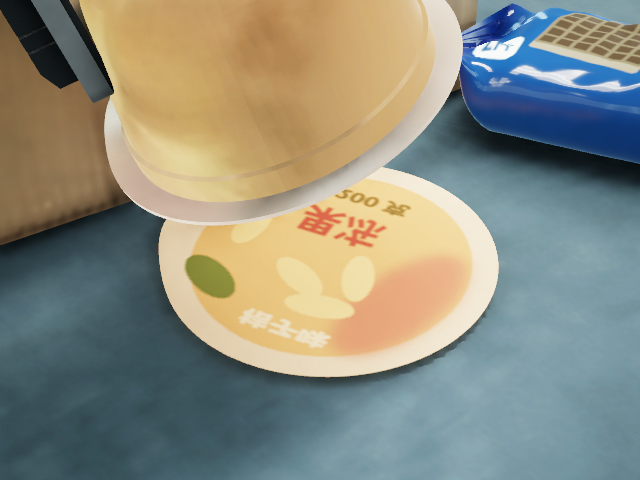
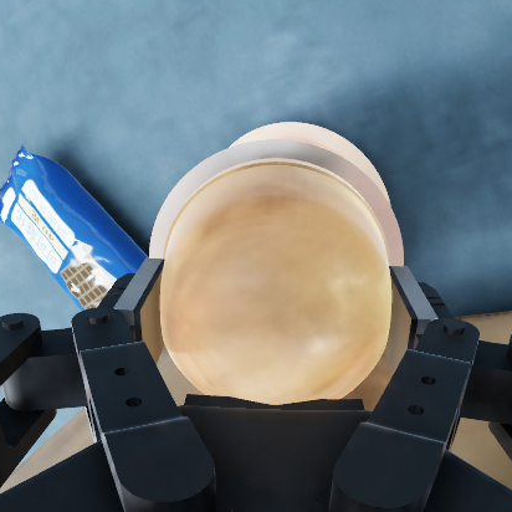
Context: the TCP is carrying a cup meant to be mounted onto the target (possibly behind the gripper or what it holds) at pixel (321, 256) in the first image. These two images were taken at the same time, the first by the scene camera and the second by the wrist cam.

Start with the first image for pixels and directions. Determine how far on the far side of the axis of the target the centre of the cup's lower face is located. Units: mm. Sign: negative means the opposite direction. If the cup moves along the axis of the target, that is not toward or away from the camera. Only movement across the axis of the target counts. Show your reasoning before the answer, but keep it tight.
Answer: The first image: leading end at [271, 89], target at [321, 256]
The second image: leading end at [281, 272], target at [297, 225]
Let g be the gap along the axis, d the offset away from the first image's camera, and s the offset to the right in the first image
s ≈ -10.5 mm
In the first image it looks 39.8 mm out along the axis: 0.77 g + 0.63 d + 0.01 s = 39.8
In the second image it looks 8.0 mm across the axis (down is positive): 0.48 d - 0.88 s = 8.0
Solving: g = 53.9 mm, d = -2.6 mm
Final answer: -2.6

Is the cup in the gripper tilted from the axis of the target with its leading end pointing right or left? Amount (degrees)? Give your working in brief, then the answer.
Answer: Leading end at [271, 89]
20 mm back along its center line: [239, 21]
If it were straight, that would be at [267, 12]
The difference has a component of 28.0 px left
At about 4.45 px/mm, that's 28.0 / 4.45 = 6.3 mm
Its tail end leans asin(6.3 / 20) = 18° that way, so its leading end points right
Final answer: right, 18°

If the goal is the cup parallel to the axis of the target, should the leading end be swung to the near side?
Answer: yes
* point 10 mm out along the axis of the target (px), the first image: [320, 226]
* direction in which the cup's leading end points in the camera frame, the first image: [0.34, 0.68, 0.65]
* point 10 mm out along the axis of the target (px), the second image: [290, 232]
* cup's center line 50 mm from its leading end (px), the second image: [282, 346]
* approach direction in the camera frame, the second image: [0.31, -0.24, 0.92]
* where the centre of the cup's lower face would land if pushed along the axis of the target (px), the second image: [321, 228]
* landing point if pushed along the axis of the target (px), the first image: [282, 264]

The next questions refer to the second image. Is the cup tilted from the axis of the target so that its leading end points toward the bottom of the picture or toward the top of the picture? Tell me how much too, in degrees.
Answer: 0°

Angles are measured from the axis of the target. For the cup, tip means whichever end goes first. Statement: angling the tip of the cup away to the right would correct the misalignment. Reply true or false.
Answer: true

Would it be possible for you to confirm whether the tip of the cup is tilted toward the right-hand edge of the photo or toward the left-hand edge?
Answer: It is tilted toward the left-hand edge.
